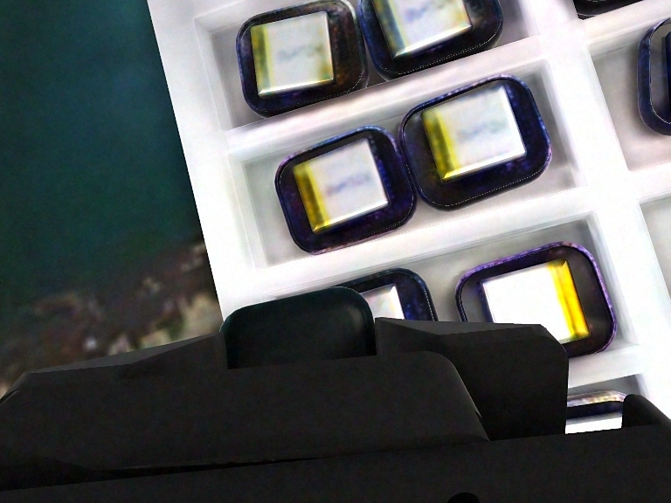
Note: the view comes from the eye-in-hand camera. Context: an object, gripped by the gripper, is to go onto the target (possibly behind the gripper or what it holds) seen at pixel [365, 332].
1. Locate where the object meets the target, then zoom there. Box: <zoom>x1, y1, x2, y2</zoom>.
<zoom>150, 183, 470, 503</zoom>
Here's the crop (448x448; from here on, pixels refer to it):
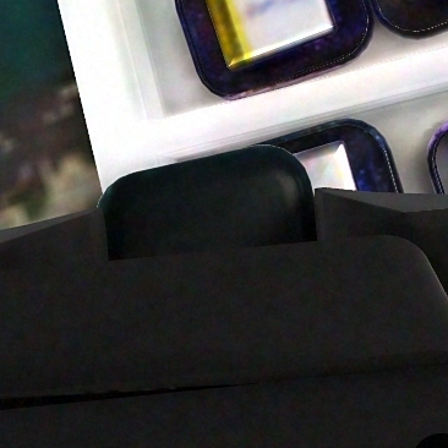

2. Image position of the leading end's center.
(213,248)

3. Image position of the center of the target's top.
(301,208)

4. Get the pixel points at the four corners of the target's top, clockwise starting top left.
(230,171), (342,138), (375,246), (260,277)

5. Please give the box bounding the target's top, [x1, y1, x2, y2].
[230, 138, 375, 277]

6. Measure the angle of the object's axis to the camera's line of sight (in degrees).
3 degrees

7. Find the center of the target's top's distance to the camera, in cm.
20.4 cm

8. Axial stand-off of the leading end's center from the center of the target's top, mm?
Unclear from nearly end-on: about 28 to 50 mm. A side view would help.

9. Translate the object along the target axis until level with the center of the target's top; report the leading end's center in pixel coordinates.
(245,232)

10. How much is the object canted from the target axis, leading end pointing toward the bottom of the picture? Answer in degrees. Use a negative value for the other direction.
5

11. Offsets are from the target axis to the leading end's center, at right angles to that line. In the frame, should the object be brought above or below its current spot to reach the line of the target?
Above

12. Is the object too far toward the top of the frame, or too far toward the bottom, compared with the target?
Too far toward the bottom

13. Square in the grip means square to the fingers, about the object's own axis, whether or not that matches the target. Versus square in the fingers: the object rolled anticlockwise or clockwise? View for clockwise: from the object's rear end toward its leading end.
anticlockwise

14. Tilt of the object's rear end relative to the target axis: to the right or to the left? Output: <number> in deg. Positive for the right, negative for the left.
12

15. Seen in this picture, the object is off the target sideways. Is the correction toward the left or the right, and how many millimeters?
Toward the right, 13.8 mm

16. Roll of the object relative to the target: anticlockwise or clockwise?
clockwise

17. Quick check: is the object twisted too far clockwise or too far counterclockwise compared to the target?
clockwise
